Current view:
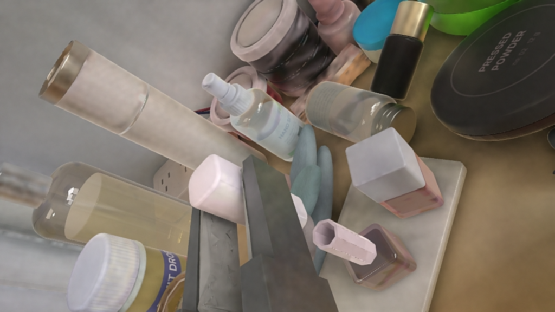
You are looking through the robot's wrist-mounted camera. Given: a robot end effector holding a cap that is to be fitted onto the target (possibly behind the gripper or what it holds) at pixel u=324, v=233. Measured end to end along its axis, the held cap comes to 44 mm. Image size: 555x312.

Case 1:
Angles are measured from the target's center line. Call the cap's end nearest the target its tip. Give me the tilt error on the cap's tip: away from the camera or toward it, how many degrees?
Toward the camera, 5°
